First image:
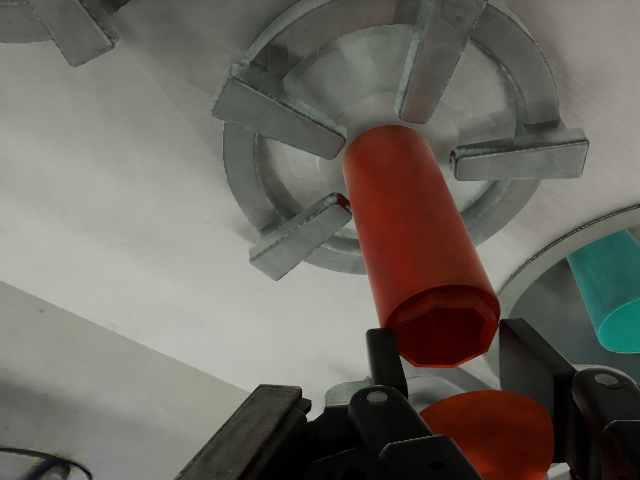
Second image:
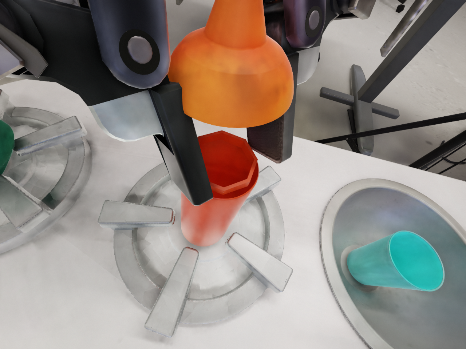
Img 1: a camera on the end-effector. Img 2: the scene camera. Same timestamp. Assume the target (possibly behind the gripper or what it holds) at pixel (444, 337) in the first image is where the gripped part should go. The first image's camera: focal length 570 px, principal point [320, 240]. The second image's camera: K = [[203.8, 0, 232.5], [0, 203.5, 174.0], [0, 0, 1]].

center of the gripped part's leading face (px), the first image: [474, 438]
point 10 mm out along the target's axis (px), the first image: [452, 367]
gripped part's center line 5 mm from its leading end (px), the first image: [479, 457]
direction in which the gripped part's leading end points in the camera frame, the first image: [-0.01, -0.57, 0.82]
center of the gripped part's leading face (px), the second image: [230, 86]
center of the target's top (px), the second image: [222, 157]
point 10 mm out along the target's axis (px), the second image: [225, 143]
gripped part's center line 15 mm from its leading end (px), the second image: [234, 24]
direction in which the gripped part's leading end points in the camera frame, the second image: [-0.08, 0.56, 0.82]
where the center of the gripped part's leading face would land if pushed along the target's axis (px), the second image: [219, 152]
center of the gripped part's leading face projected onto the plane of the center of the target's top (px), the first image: [447, 330]
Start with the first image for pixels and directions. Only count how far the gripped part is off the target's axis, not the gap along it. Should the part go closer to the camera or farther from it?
Farther
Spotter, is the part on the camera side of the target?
Yes
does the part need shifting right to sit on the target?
no
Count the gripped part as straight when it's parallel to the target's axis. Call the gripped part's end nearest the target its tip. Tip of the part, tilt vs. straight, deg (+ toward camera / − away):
-7°
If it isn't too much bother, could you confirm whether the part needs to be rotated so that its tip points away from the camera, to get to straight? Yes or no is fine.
No
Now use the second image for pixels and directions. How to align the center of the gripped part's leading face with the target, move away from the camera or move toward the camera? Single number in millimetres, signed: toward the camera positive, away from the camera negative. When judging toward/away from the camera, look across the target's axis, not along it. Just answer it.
2.6
